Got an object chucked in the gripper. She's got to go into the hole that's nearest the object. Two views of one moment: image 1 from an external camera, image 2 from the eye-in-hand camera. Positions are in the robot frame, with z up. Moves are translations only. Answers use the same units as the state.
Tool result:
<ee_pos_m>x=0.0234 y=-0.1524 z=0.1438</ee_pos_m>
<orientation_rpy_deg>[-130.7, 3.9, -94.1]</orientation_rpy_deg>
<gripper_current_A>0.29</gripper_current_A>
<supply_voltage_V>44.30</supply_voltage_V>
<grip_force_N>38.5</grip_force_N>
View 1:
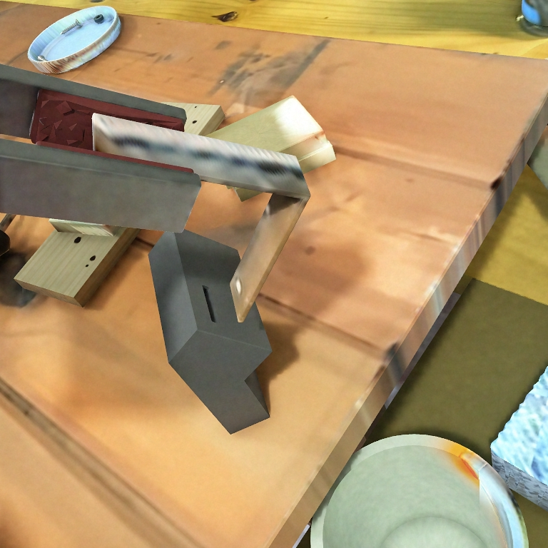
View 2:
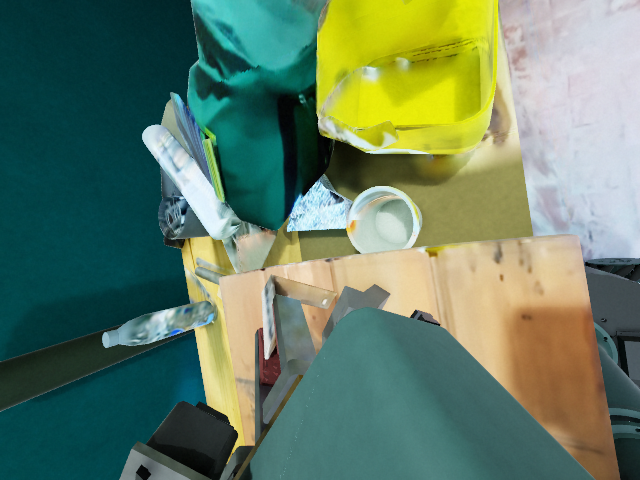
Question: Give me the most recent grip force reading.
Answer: 38.5 N
